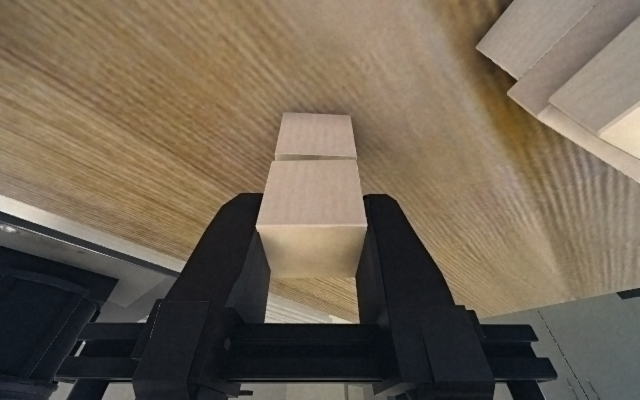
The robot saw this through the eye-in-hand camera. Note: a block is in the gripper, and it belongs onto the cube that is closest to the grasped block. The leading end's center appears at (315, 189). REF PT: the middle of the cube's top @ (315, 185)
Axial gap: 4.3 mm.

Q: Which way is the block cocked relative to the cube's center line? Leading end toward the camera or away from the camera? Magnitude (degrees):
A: 1° away
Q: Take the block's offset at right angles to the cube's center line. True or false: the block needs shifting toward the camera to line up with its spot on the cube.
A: False
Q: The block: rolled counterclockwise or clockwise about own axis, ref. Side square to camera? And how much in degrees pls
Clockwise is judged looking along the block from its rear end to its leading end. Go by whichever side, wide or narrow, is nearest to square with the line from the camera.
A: 3° counterclockwise
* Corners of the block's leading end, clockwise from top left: (271, 159), (356, 158), (350, 213), (282, 214)
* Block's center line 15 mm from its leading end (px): (314, 219)
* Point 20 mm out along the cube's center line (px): (313, 225)
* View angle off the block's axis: 44°
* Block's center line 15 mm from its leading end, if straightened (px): (314, 220)
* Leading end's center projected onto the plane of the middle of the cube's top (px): (315, 181)
